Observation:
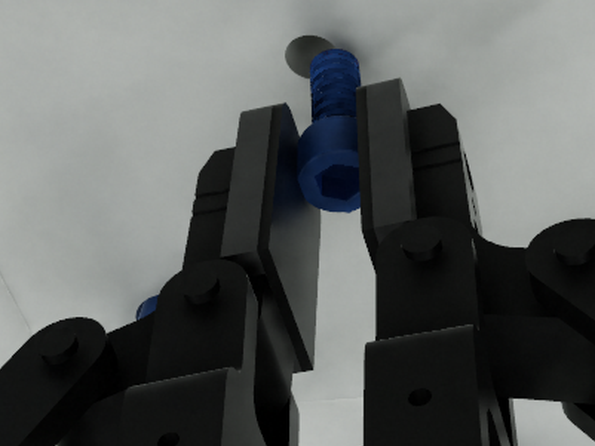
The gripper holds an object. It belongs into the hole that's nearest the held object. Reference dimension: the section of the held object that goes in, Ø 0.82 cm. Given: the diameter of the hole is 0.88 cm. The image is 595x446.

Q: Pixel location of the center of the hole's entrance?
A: [312, 57]

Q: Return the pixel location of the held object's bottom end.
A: [334, 66]

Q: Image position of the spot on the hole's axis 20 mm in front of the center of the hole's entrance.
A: [294, 134]

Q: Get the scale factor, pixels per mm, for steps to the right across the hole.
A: 6.0

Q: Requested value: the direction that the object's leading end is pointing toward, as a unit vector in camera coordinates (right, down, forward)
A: [-0.01, -0.61, 0.80]

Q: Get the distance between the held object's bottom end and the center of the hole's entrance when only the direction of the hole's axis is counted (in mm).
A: 2 mm

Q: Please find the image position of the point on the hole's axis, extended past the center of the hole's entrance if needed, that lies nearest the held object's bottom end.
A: [310, 65]

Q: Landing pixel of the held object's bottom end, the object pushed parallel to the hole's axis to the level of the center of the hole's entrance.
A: [335, 58]

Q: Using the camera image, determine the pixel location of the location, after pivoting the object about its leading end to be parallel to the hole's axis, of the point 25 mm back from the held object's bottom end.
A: [313, 165]

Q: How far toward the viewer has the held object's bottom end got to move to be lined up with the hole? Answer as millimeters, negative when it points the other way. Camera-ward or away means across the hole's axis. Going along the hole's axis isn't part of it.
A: -1

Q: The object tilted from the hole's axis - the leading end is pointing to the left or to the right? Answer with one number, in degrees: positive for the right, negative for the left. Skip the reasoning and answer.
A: -9

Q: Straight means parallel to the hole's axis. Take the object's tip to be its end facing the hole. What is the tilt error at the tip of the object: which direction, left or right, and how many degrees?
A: Left, 9°
